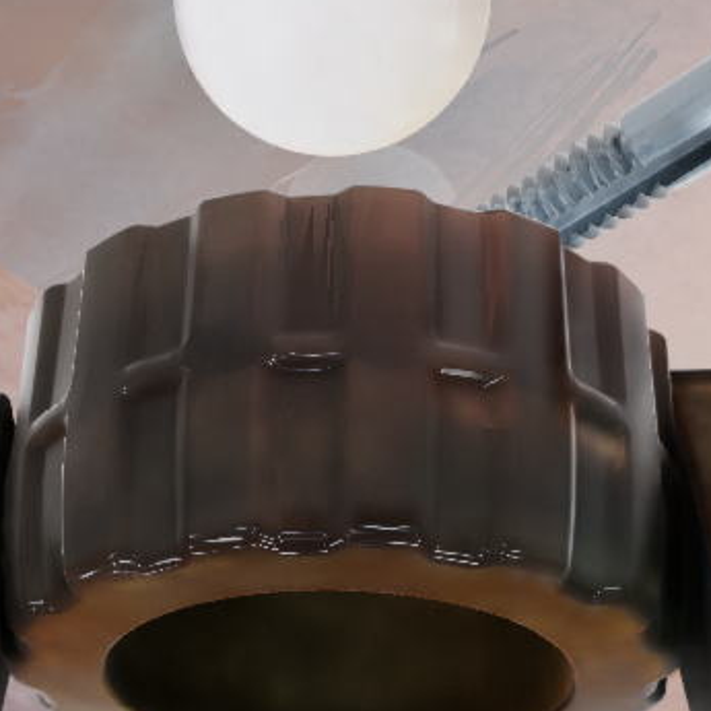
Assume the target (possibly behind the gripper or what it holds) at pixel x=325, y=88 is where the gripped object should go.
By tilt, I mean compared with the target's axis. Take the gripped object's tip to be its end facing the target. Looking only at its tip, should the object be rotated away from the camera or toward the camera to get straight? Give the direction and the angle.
Away from the camera, 14°
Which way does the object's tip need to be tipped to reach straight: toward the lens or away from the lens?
Away from the lens, by 14°.
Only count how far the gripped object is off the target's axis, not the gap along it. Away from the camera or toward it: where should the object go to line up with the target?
Toward it
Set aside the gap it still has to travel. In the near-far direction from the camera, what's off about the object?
It's too far from the camera.
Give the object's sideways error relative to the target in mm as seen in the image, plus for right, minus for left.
+3.6 mm
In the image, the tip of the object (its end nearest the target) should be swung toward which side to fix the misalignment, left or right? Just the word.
right
